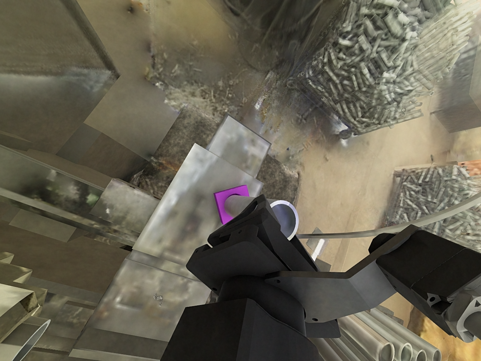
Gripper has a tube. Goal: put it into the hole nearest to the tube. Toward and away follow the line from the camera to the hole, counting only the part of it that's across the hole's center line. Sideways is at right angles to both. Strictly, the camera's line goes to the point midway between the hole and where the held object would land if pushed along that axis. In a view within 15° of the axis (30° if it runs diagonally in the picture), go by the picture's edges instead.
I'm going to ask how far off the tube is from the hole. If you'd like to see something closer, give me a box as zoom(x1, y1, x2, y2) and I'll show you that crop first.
zoom(170, 160, 270, 260)
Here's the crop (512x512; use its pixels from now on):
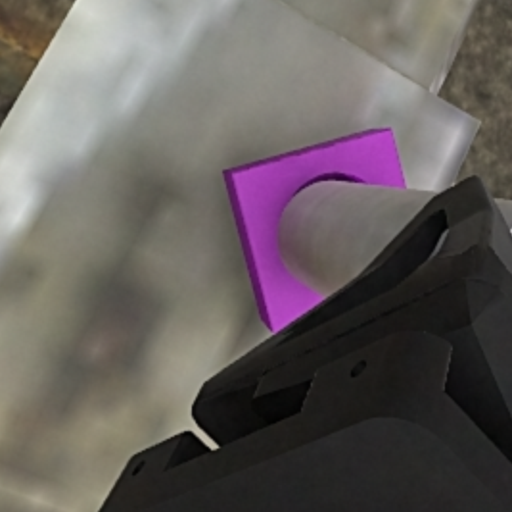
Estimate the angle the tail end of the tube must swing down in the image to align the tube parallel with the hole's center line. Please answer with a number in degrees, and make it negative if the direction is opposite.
1
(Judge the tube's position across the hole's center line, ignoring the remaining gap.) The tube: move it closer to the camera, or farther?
Farther
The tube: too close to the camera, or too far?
Too close
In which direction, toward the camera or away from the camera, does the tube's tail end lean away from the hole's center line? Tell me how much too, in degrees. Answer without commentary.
0°
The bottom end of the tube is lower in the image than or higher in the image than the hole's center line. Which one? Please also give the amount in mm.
lower, 3.9 mm
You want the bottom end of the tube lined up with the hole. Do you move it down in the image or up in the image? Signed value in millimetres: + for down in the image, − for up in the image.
-3.9
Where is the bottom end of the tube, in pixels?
(330, 235)
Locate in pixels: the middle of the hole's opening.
(335, 227)
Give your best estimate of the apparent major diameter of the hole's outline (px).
112 px
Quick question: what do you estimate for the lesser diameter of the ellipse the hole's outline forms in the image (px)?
104 px
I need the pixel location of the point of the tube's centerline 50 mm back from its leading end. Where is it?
(372, 249)
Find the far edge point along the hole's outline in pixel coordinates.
(383, 246)
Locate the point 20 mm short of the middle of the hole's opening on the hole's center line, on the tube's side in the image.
(350, 232)
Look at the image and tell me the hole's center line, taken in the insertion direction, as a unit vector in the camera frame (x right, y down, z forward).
[-0.33, 0.04, 0.94]
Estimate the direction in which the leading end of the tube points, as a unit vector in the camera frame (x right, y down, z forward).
[-0.33, 0.06, 0.94]
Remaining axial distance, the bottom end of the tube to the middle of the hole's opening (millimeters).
Hard to tell at this size: roughly 0 to 28 mm. A closer look would help.
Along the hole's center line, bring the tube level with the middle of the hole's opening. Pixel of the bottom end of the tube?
(328, 234)
